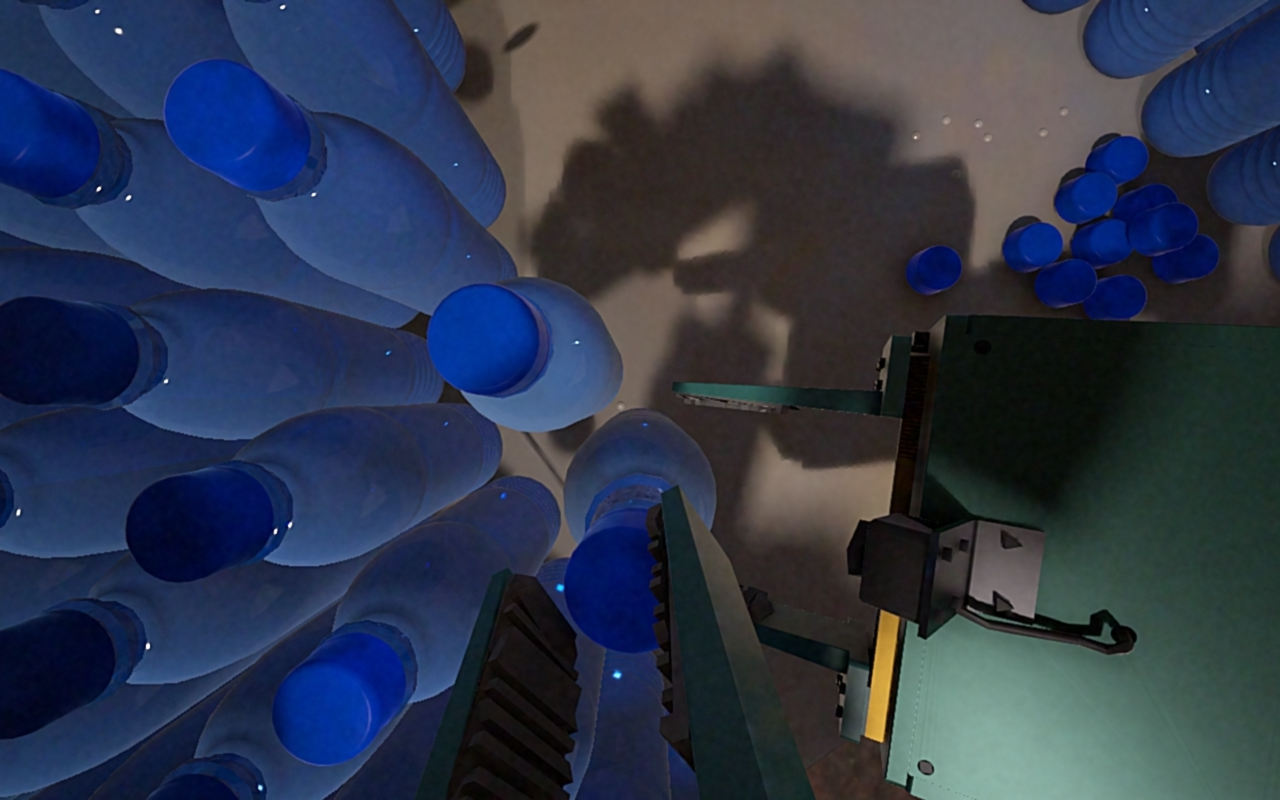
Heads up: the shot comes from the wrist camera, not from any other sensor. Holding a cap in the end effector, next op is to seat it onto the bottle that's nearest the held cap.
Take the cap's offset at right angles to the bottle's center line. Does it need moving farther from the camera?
No.
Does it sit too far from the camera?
Yes.
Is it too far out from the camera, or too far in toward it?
Too far out from the camera, 3 mm.
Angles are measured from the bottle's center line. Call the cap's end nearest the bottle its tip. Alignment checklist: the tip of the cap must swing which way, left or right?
left
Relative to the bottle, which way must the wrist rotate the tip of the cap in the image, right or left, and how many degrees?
Left, 10 degrees
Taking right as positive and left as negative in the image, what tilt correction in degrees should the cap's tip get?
-10°
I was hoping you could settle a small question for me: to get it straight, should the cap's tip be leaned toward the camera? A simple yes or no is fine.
No
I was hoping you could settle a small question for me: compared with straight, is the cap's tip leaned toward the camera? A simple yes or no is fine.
Yes
